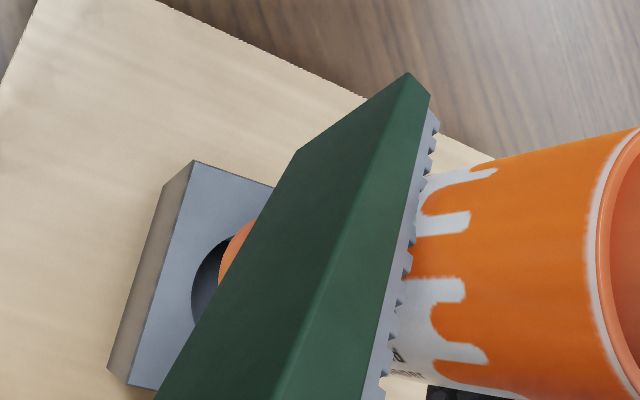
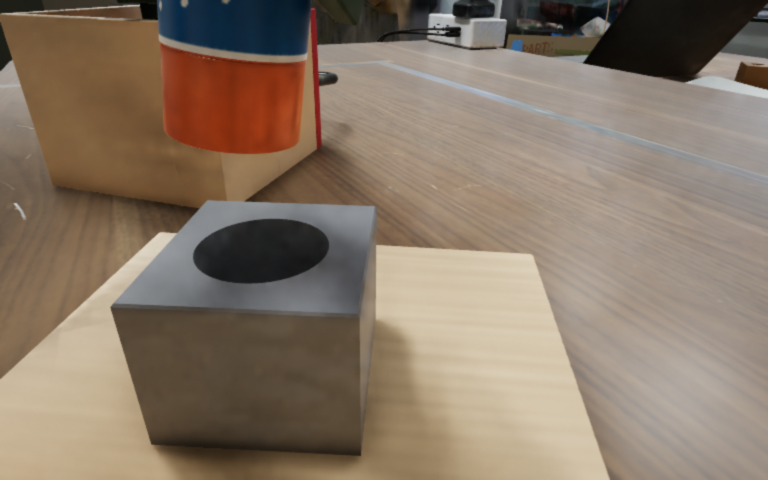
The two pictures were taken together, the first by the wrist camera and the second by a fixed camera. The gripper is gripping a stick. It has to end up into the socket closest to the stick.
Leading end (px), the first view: (284, 283)
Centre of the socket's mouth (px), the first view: (258, 298)
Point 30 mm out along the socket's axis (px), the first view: (308, 298)
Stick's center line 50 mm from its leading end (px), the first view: (472, 277)
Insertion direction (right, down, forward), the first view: [-0.39, 0.14, 0.91]
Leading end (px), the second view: (234, 133)
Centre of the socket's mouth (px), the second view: (262, 247)
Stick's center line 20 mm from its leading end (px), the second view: (236, 32)
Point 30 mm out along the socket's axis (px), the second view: (248, 118)
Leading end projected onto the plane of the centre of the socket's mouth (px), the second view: (248, 242)
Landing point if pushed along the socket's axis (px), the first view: (244, 285)

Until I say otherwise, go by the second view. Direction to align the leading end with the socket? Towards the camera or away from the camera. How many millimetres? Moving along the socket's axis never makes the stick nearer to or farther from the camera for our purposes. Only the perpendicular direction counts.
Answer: Towards, 3 mm

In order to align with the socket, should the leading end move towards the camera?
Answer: Yes

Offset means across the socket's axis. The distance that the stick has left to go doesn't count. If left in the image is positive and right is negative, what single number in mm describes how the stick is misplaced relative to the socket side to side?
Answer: +3 mm

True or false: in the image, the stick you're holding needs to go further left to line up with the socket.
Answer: False
